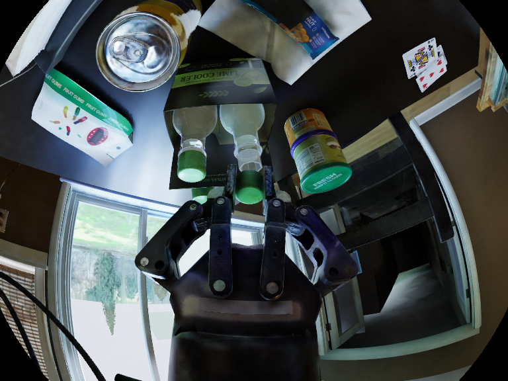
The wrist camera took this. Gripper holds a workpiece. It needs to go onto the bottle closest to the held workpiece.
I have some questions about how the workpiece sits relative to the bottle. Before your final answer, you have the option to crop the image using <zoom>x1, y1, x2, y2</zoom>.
<zoom>200, 130, 300, 230</zoom>
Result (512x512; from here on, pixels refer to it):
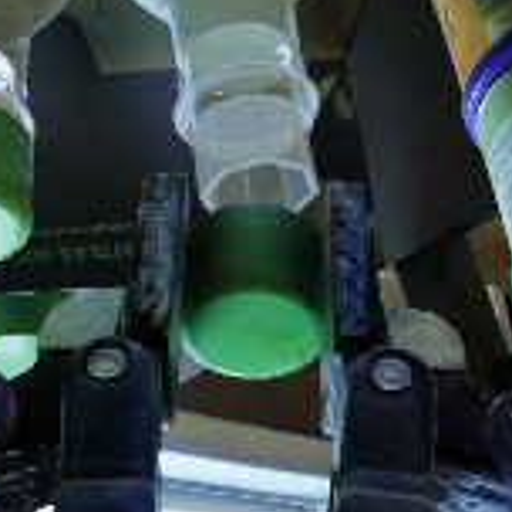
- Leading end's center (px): (254, 256)
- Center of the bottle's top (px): (259, 193)
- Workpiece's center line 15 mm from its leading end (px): (252, 323)
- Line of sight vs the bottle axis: 57°
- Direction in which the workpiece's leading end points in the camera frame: [0.01, -0.75, 0.66]
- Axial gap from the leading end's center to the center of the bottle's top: 7.7 mm
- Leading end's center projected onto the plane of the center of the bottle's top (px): (249, 219)
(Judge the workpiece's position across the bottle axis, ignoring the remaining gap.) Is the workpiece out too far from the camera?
Yes
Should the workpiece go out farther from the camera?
No
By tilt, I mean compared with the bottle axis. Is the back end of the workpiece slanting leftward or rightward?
It slants leftward.
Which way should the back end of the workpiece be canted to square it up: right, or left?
It should be canted right.
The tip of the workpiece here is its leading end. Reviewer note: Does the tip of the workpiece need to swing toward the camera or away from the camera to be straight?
The tip needs to swing 15° toward the camera.
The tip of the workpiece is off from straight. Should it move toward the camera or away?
toward
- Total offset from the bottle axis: 8.2 mm
